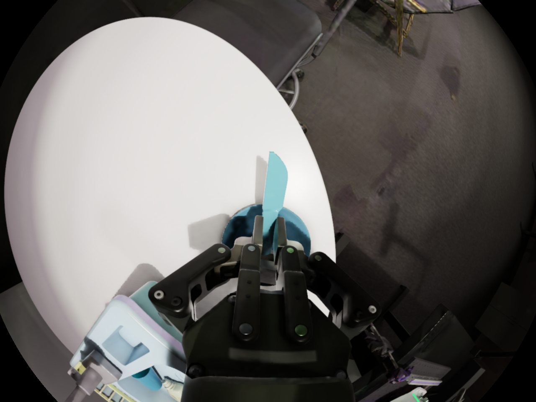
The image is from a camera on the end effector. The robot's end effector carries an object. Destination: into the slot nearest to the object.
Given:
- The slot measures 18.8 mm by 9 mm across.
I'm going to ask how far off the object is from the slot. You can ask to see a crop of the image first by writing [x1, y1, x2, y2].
[200, 190, 300, 290]
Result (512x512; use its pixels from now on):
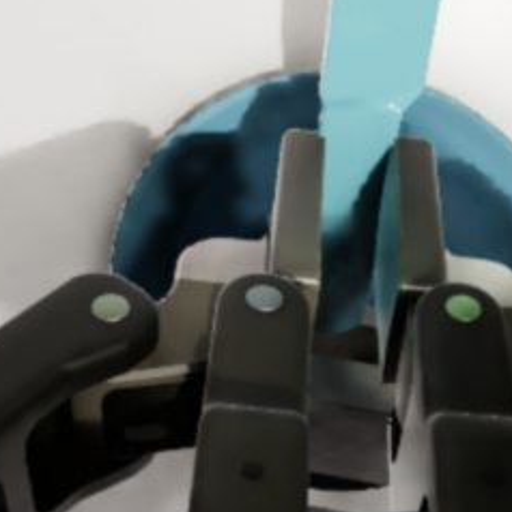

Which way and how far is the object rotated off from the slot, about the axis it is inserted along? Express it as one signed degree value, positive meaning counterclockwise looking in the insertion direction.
+11°

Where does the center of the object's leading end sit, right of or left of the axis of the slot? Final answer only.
Left

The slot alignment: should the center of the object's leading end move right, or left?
Right

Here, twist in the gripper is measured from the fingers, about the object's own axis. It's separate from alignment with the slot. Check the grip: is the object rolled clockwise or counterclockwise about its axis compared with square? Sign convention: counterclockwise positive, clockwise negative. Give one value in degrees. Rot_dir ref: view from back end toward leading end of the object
4

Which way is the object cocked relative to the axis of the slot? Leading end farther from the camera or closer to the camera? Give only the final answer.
Closer

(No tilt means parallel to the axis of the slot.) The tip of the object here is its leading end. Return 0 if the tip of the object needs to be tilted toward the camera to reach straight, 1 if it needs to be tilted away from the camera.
1

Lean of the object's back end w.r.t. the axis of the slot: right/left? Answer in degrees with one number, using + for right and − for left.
-1

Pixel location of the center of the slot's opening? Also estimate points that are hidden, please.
x=337, y=339

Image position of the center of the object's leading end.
x=328, y=328

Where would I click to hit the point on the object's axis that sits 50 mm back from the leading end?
x=358, y=125

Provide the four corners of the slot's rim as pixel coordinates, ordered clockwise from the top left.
x=294, y=311, x=388, y=329, x=382, y=366, x=285, y=348

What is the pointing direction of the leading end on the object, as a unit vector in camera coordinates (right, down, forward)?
[-0.11, 0.82, 0.55]

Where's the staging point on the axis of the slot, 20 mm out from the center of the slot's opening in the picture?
x=349, y=276

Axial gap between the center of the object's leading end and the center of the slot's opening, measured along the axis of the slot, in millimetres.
2.9 mm

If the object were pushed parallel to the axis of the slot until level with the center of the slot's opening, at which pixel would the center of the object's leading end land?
x=326, y=337
